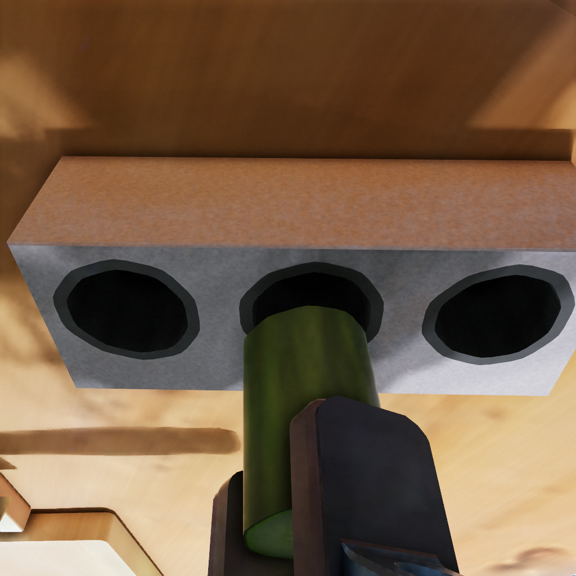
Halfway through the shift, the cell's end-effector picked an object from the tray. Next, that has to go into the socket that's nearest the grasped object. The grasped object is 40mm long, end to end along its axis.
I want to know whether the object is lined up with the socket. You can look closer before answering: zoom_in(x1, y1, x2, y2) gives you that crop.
zoom_in(170, 190, 430, 450)
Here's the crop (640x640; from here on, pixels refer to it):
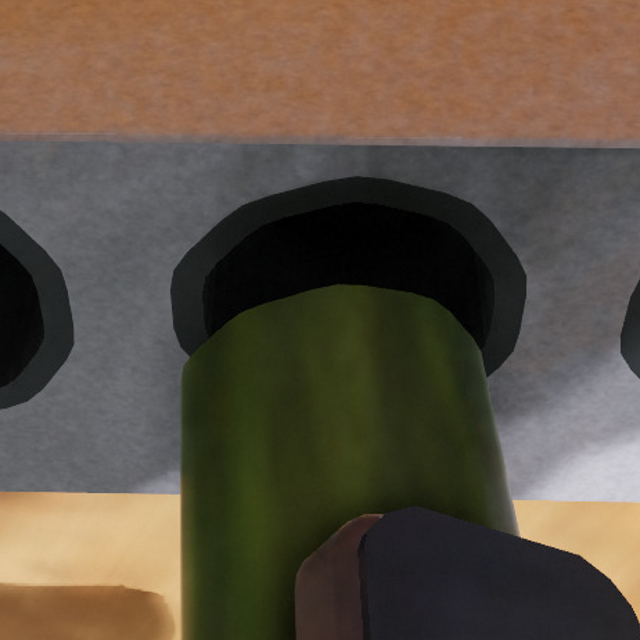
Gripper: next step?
Swing the object's rear end 5 deg to the left, pivoting on its leading end. Move the object 1.6 mm to the right. Then slide it straight in.
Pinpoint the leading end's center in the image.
(334, 389)
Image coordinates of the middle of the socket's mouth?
(350, 312)
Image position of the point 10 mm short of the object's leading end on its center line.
(344, 482)
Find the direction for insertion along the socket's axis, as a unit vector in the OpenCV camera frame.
[0.02, -0.69, 0.72]
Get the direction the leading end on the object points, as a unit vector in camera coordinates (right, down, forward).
[-0.06, -0.71, 0.71]
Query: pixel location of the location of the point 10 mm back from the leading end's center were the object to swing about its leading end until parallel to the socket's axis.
(334, 481)
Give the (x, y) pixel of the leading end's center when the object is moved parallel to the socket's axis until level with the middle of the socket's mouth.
(334, 312)
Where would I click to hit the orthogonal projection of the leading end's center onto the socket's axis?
(352, 389)
